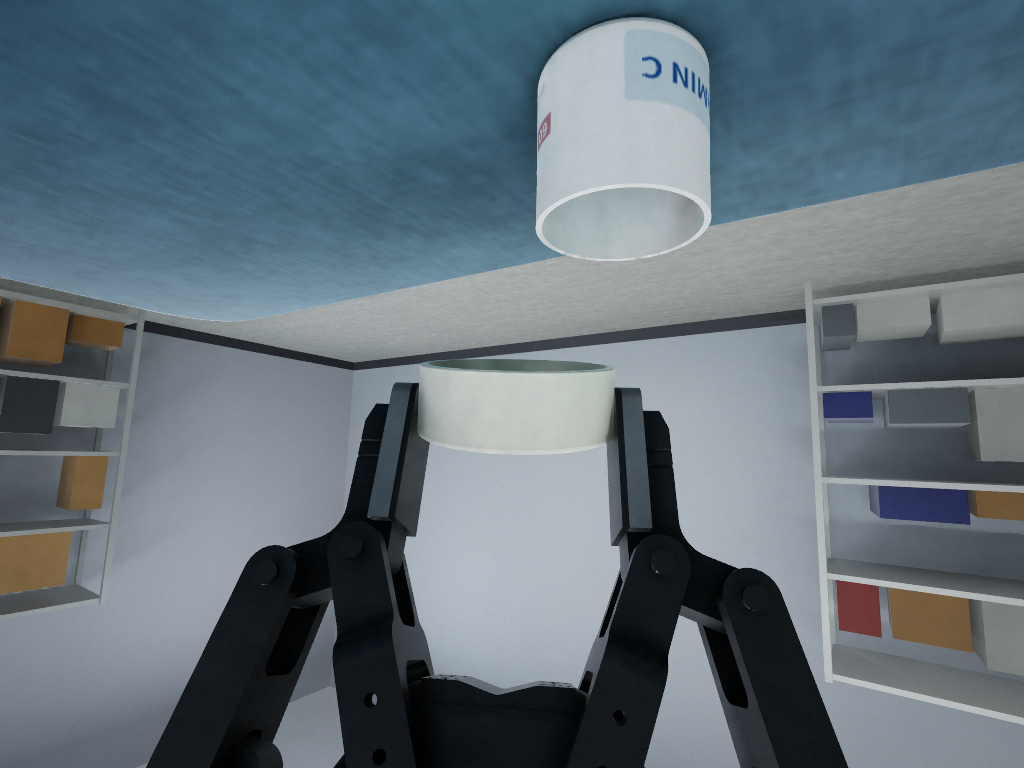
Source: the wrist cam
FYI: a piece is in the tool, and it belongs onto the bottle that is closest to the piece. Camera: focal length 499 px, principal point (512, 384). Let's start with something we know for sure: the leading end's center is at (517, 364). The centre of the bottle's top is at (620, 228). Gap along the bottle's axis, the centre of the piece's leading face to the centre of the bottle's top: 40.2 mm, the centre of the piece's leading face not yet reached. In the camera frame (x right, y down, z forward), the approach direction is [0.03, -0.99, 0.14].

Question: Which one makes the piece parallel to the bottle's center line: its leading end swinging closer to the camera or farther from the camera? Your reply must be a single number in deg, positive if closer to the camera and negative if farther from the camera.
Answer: -14
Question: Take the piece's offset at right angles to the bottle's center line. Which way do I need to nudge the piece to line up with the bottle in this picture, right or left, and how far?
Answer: Right, 28 mm
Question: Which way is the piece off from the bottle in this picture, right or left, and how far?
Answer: Left, 28 mm
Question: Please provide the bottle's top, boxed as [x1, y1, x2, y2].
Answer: [535, 183, 711, 261]
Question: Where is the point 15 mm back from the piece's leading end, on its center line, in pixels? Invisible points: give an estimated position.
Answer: (516, 417)
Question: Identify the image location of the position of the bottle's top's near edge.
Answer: (631, 182)
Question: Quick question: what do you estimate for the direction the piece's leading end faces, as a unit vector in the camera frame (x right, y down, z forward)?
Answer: [0.02, -0.99, -0.10]
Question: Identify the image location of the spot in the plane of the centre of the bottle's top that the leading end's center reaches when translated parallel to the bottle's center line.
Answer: (521, 226)
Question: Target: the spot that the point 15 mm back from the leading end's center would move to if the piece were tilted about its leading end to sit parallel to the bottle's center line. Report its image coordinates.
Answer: (515, 418)
